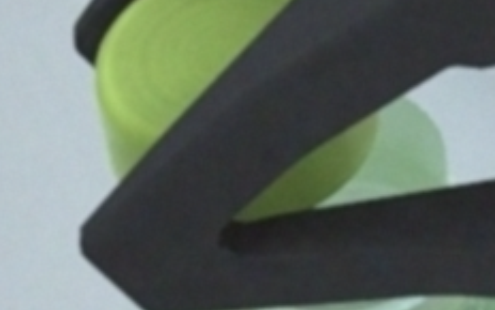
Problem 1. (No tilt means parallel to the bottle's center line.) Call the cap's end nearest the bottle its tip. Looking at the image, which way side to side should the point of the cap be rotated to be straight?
Left
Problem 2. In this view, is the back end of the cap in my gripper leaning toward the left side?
Yes
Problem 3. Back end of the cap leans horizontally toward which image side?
Left
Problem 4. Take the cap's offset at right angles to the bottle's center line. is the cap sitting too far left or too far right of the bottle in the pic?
too far left
